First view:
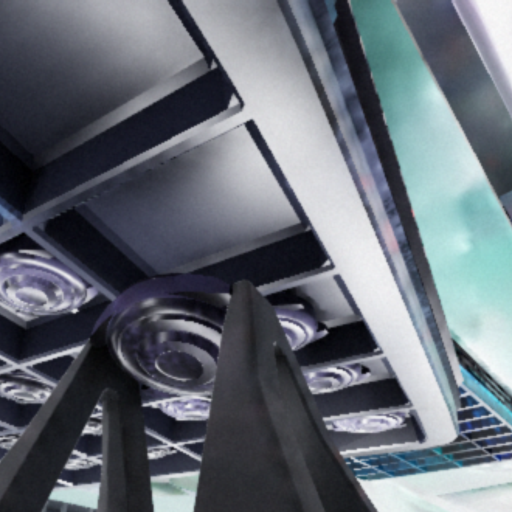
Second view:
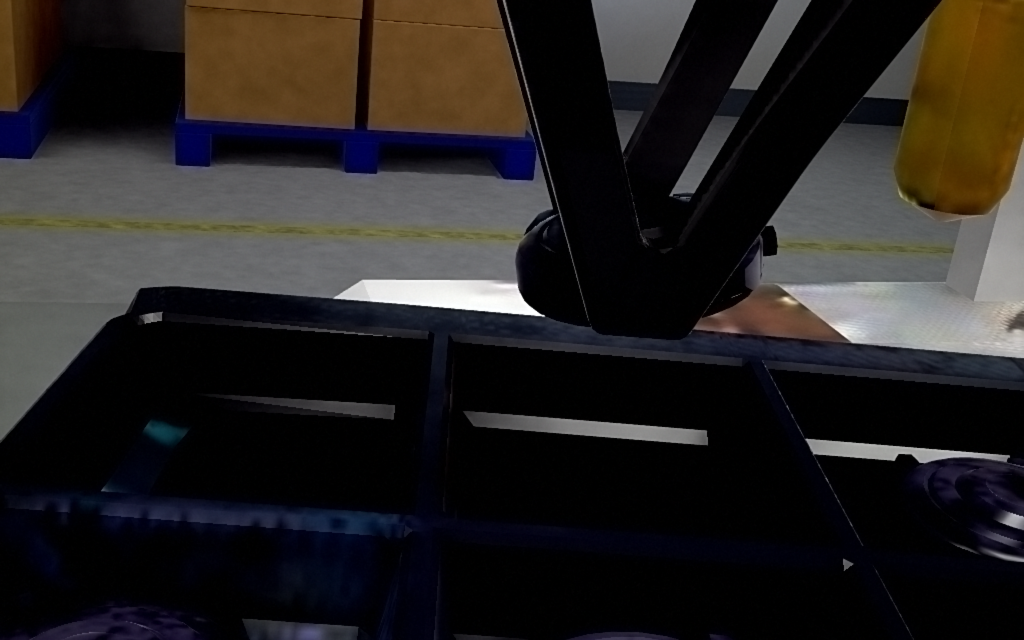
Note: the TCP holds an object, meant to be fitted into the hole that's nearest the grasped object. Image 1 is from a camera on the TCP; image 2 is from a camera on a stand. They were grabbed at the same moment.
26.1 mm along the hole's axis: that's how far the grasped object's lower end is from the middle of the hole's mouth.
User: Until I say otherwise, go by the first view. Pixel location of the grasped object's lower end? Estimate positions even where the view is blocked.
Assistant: [186, 326]
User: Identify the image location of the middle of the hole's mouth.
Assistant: [188, 249]
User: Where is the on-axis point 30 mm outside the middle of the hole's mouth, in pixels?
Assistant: [186, 339]
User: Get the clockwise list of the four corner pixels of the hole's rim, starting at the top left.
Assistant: [31, 228], [252, 120], [335, 268], [151, 324]
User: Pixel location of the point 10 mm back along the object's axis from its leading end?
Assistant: [180, 357]
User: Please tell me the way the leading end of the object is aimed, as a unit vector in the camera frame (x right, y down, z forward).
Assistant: [0.16, -0.68, 0.72]
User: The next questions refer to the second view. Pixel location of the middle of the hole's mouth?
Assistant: [617, 424]
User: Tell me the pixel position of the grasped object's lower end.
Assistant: [639, 284]
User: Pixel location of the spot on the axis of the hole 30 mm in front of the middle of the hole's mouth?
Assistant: [642, 261]
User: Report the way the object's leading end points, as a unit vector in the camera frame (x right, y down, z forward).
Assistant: [0.11, 0.92, 0.38]
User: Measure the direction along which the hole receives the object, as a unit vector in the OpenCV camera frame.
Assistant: [-0.10, 0.92, 0.37]
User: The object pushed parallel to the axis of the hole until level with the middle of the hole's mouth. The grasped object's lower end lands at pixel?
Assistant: [618, 425]
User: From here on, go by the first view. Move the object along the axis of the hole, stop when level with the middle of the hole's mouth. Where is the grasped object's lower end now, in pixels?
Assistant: [187, 249]
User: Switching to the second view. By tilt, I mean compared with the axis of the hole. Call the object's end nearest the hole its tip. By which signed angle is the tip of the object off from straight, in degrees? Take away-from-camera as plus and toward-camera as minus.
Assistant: +2°
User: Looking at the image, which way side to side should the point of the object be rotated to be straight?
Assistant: Left
